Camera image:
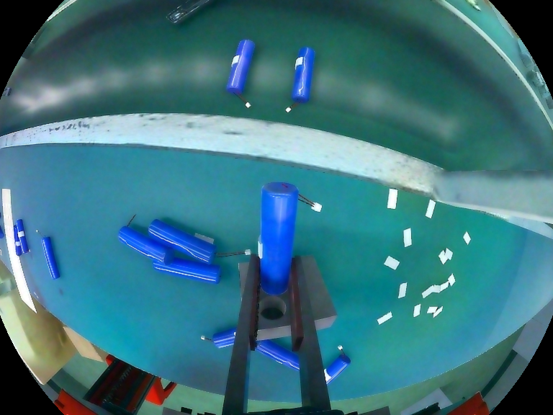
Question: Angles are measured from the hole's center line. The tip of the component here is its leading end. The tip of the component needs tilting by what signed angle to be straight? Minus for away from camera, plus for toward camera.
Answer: -10°

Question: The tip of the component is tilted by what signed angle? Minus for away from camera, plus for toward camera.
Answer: +10°

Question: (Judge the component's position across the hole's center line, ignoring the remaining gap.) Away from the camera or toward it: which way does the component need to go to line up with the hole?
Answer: toward

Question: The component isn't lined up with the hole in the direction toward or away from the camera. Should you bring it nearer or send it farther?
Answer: Nearer
